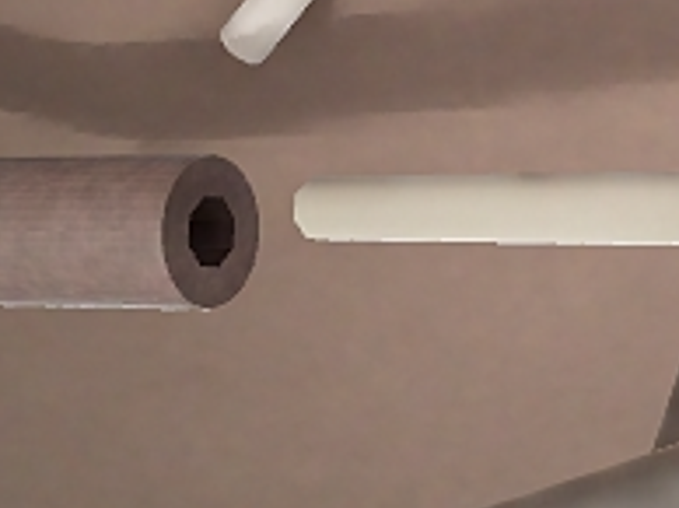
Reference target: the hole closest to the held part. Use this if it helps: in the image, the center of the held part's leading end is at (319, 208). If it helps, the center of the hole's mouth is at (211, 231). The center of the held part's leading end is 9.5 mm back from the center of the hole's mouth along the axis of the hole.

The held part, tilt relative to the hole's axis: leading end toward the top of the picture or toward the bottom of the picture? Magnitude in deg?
0 degrees

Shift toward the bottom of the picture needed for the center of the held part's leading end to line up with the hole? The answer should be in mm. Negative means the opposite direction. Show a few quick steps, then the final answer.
Leading end at (319, 208), hole at (211, 231)
Gap along the axis ≈ 9.5 mm
Pushed straight in, it lands at (212, 208)
Its miss has a component of 23.2 px toward the top of the picture
Scale that way ≈ 14.07 px/mm
Offset = 23.2 / 14.07 = 1.6 mm
=> 1.6

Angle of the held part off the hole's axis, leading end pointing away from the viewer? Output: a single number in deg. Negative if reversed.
18
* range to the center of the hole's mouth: 18.6 cm
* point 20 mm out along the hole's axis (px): (444, 232)
